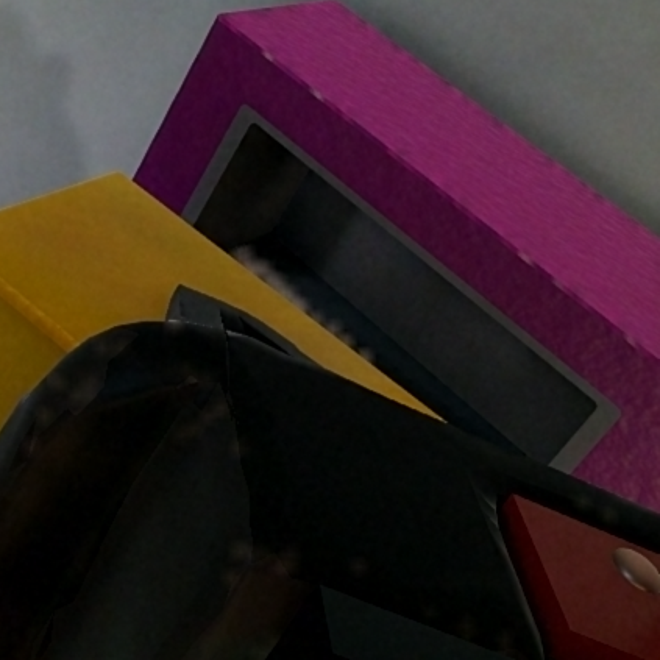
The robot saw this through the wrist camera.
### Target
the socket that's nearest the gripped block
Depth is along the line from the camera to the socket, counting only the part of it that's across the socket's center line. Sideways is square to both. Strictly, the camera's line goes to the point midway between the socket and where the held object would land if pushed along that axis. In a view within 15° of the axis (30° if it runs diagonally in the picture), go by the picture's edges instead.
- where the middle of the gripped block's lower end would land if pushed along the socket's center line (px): [362, 332]
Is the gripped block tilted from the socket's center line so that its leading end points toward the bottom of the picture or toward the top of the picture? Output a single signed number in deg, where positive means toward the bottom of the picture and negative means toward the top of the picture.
-4.4
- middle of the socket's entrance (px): [357, 333]
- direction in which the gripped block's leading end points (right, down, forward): [0.46, -0.15, 0.88]
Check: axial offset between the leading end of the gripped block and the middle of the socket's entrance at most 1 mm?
no
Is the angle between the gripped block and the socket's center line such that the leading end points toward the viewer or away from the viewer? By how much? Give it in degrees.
away, 8.1°
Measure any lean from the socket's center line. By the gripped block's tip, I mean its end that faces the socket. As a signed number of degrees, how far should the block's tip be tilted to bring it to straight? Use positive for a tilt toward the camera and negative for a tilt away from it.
+8.1°
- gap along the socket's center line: 32.8 mm
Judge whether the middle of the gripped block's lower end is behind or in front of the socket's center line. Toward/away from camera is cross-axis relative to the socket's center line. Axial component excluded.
in front
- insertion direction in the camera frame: [0.59, -0.16, 0.79]
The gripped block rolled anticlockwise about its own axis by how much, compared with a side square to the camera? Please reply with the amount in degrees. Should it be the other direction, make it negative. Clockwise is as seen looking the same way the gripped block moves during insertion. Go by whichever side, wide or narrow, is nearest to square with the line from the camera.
14.2
